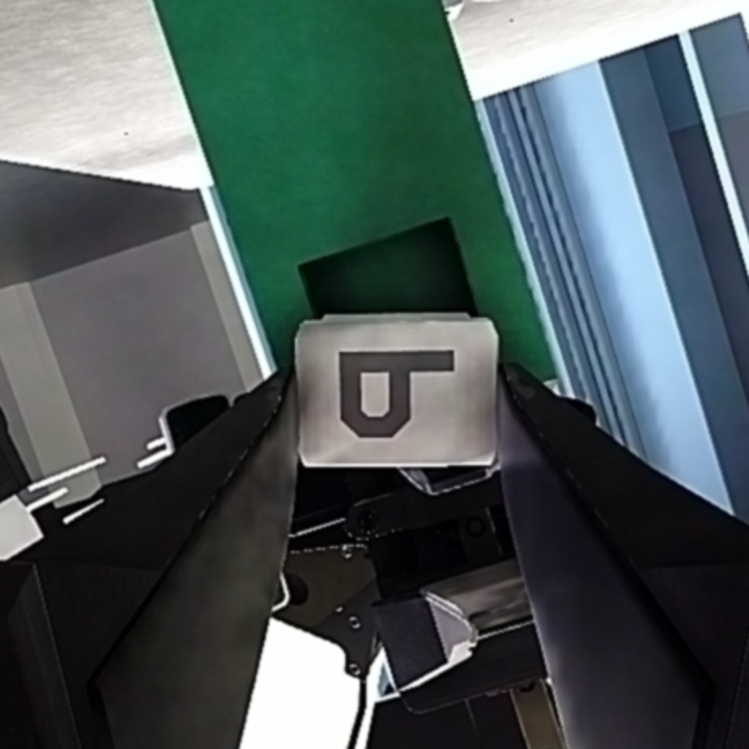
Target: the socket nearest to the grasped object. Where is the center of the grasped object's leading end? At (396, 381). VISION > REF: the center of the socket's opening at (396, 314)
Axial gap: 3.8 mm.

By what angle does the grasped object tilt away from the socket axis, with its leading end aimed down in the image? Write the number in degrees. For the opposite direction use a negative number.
0.1
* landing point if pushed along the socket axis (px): (396, 376)
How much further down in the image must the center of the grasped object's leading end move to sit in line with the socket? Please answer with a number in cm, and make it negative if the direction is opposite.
-1.04
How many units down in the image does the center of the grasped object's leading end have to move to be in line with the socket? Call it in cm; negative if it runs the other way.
-1.04
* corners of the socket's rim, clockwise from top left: (296, 265), (450, 215), (496, 362), (344, 410)
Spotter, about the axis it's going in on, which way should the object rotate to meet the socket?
Counterclockwise
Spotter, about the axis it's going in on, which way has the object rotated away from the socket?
Clockwise
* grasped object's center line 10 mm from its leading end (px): (397, 393)
